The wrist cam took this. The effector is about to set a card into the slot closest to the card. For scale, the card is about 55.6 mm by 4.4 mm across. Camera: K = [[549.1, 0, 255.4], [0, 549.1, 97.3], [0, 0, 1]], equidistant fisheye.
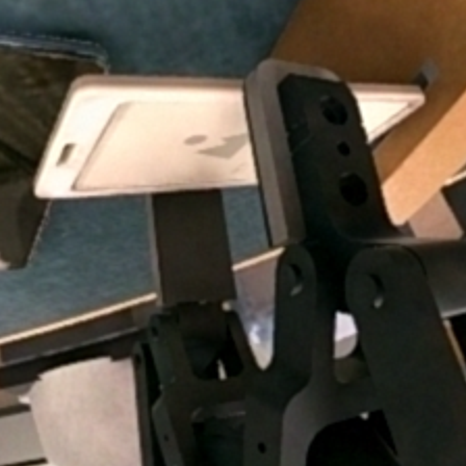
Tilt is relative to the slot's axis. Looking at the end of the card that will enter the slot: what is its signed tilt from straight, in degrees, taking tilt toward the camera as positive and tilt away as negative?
-4°
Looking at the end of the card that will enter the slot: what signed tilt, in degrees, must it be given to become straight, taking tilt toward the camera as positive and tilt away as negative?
4°
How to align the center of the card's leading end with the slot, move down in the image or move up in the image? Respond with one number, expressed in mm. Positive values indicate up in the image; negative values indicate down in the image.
-1
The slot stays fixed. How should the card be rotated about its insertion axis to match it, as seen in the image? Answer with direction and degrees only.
counterclockwise 12 degrees
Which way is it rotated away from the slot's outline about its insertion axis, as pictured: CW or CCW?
CW
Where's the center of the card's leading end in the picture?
[365, 137]
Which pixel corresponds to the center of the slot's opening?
[375, 138]
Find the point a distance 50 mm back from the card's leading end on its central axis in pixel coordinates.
[222, 143]
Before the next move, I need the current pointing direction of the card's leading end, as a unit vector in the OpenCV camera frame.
[0.84, 0.01, 0.54]
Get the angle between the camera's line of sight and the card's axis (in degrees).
46 degrees
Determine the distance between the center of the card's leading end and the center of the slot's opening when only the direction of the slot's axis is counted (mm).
3 mm
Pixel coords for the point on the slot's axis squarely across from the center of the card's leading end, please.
[367, 139]
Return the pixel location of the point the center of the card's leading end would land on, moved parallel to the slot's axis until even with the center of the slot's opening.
[373, 136]
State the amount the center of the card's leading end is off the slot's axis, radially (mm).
1 mm
